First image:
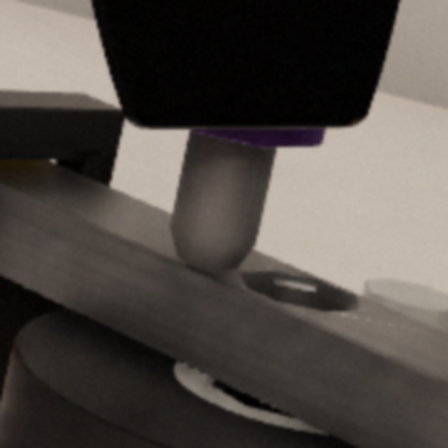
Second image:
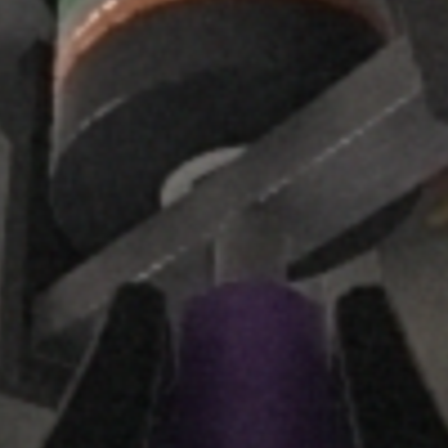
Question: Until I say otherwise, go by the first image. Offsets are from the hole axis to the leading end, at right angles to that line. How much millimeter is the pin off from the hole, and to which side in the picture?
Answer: 8.9 mm to the left

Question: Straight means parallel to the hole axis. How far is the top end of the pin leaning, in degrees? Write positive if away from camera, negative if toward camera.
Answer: -5.3°
